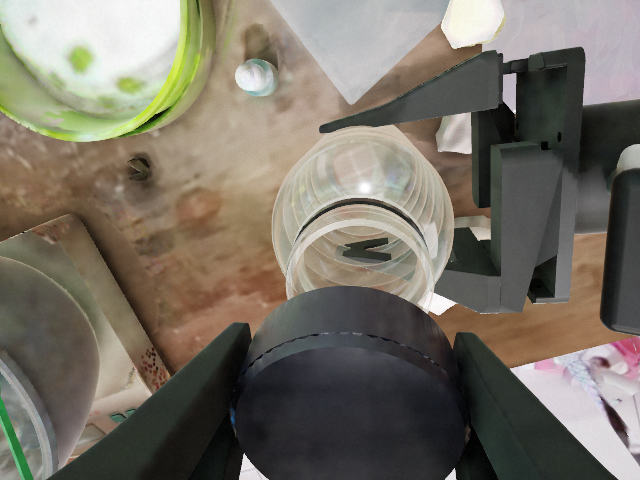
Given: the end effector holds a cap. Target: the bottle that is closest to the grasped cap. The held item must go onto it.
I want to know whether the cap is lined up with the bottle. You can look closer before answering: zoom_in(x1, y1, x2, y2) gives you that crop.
zoom_in(240, 90, 630, 480)
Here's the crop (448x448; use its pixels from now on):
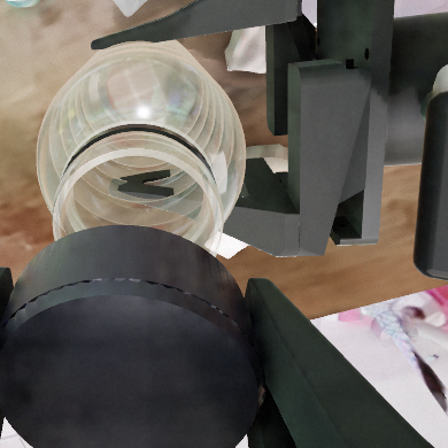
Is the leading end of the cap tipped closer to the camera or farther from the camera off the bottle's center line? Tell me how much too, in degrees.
Closer, 6.2°
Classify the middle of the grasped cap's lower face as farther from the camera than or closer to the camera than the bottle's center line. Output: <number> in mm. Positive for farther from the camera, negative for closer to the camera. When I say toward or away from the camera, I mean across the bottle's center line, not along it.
3.7
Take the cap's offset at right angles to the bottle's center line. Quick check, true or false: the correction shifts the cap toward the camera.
True
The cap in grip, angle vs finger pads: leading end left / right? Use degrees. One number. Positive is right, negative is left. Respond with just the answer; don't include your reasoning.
0.4
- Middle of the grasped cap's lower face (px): x=126, y=325
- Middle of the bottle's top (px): x=136, y=229
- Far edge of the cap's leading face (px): x=122, y=406
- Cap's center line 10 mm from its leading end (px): x=123, y=375
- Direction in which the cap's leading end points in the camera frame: [0.10, -0.43, 0.90]
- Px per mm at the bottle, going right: 4.7
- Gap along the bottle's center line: 27.8 mm
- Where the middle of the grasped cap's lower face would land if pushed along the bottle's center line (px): x=130, y=244
